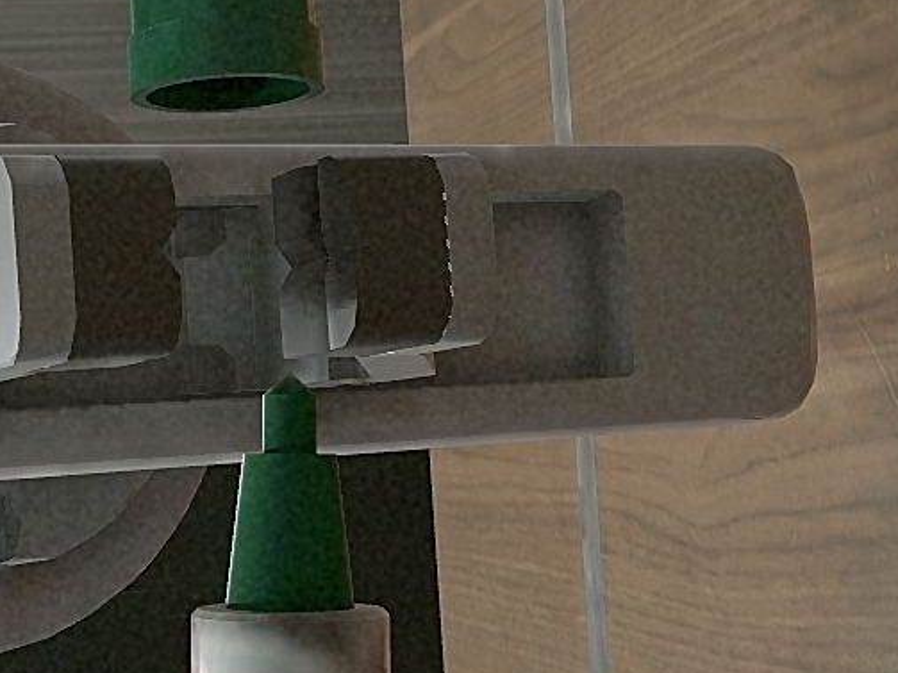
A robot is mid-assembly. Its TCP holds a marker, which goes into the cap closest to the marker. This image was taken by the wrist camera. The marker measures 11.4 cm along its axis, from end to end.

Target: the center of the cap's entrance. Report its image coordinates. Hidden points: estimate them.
[228, 94]
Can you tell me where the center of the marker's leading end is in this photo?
[289, 372]
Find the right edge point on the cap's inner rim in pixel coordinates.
[311, 88]
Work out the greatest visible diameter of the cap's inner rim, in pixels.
165 px
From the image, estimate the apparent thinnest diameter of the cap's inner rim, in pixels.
32 px
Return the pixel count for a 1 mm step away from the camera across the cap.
2.2
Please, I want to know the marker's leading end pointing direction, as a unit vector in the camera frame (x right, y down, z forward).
[0.00, -1.00, 0.06]
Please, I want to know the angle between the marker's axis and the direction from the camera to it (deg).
87.2 degrees
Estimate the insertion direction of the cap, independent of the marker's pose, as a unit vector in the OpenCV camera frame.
[-0.06, -1.00, 0.07]
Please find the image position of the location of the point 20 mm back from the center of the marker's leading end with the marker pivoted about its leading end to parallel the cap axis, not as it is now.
[305, 607]
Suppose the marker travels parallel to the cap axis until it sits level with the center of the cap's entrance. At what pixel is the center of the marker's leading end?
[270, 72]
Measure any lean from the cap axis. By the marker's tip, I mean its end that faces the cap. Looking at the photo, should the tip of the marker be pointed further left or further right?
It should be pointed further left.
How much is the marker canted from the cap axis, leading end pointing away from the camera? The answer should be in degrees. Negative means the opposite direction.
-0.4
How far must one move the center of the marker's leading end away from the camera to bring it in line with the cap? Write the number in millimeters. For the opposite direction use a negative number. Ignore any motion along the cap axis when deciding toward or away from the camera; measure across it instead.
+8.2
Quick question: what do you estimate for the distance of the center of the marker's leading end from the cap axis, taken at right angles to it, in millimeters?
9.0 mm
